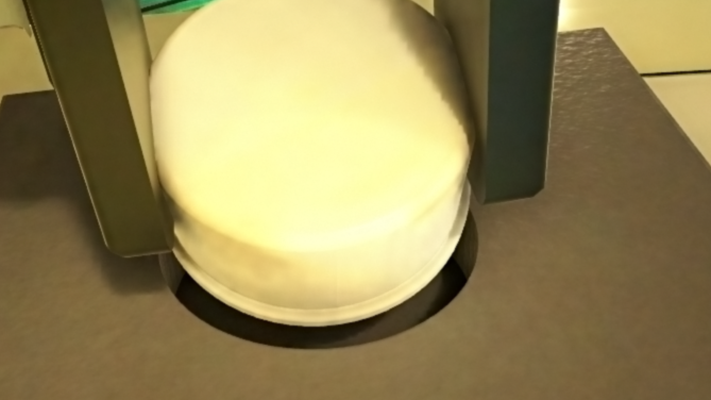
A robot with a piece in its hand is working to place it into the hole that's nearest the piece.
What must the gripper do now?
Tilt the piece's rear end 26° away from the camera, pivoting on its bottom. Then guide it straight in.
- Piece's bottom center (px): [309, 183]
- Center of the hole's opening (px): [313, 232]
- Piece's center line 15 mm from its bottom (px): [303, 122]
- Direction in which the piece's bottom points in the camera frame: [0.14, 0.47, 0.87]
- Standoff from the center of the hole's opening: 8.3 mm
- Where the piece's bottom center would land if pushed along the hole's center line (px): [313, 234]
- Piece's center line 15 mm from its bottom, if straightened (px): [300, 79]
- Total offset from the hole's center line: 0.4 mm
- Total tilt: 26°
